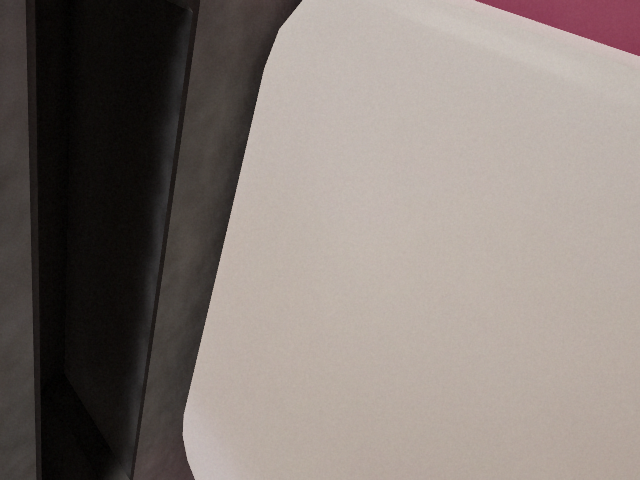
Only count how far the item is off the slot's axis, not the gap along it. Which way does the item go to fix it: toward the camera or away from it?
Toward the camera, 7.3 mm.
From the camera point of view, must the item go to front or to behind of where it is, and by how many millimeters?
To front, 7.3 mm
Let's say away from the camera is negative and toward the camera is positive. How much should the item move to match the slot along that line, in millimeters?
+7.3 mm
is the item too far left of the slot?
no
